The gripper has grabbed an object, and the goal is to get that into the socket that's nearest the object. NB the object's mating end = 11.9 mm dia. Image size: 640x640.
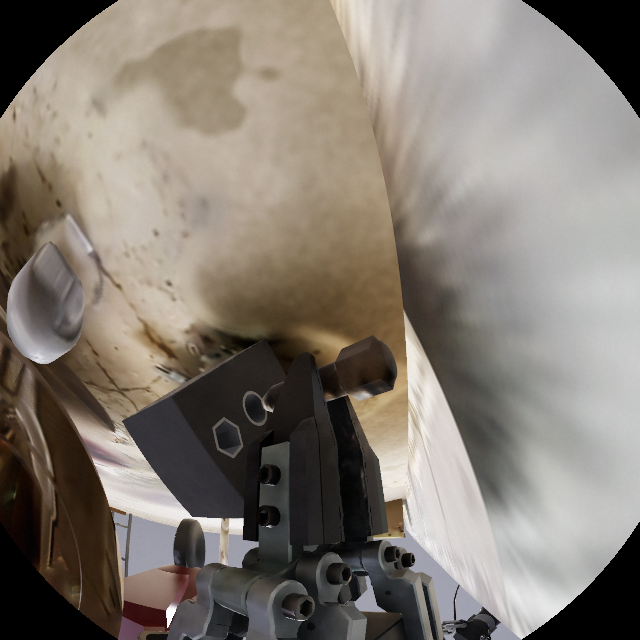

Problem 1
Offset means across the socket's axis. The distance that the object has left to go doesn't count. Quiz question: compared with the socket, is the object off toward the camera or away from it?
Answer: Toward it
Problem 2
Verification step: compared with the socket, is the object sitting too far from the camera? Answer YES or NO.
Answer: NO
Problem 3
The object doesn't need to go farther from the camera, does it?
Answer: Yes, it does.
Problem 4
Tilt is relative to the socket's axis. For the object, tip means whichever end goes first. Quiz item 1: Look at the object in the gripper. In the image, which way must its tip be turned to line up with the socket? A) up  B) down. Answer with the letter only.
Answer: B
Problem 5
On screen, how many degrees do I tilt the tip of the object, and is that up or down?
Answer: 2°, down
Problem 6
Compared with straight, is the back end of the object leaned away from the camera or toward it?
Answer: Toward the camera
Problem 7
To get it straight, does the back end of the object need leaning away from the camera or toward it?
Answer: Away from the camera
